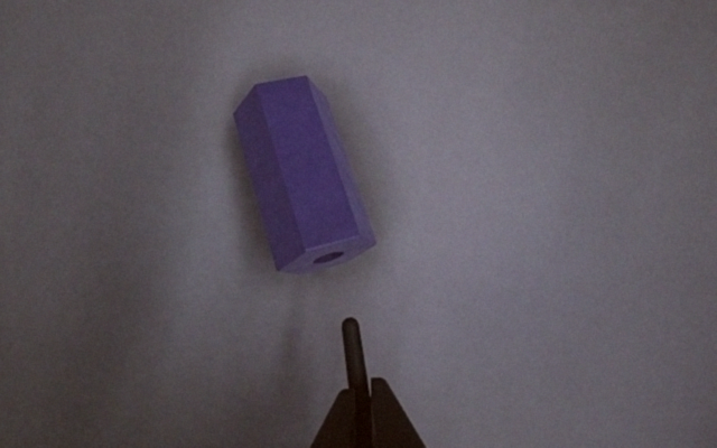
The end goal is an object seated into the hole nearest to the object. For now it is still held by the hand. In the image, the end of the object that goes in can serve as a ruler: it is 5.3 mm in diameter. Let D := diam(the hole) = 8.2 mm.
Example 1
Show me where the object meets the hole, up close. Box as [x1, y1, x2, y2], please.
[220, 178, 490, 448]
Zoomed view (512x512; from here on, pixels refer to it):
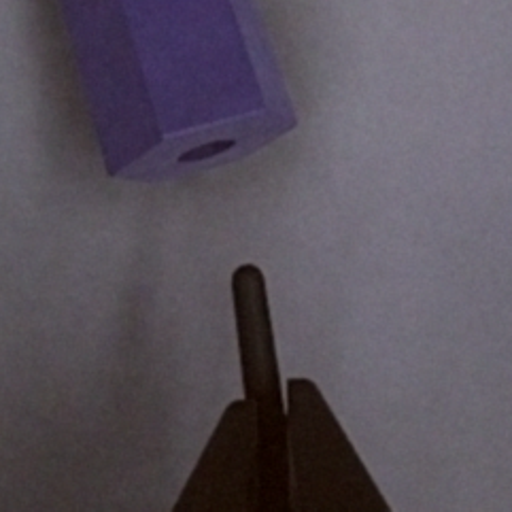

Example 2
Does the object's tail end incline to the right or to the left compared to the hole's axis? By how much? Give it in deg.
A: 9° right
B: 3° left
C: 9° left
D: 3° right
C

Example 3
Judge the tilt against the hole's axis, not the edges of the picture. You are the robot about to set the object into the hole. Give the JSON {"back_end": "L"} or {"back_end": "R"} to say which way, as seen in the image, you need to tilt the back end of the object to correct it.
{"back_end": "R"}

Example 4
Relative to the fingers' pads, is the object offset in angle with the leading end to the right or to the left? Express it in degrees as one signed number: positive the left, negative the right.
6

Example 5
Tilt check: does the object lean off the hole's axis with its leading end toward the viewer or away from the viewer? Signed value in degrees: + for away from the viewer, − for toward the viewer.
-22

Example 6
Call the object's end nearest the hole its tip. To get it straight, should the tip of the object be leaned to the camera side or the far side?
Lean it 22° to the far side.

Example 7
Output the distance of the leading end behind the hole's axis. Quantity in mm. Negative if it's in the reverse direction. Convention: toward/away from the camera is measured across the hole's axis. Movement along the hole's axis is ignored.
-7.6

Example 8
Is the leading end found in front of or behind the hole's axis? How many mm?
In front, 7.6 mm
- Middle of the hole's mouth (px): (206, 151)
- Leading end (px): (245, 265)
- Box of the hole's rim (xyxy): [177, 139, 236, 162]
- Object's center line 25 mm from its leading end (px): (272, 460)
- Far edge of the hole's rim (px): (208, 157)
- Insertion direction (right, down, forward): [-0.31, -0.91, 0.27]
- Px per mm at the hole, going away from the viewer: 1.7
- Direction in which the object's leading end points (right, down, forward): [-0.13, -0.99, -0.09]
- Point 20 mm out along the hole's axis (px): (252, 296)
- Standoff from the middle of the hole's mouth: 16.7 mm
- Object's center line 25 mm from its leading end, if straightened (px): (312, 478)
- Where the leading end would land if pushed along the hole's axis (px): (205, 137)
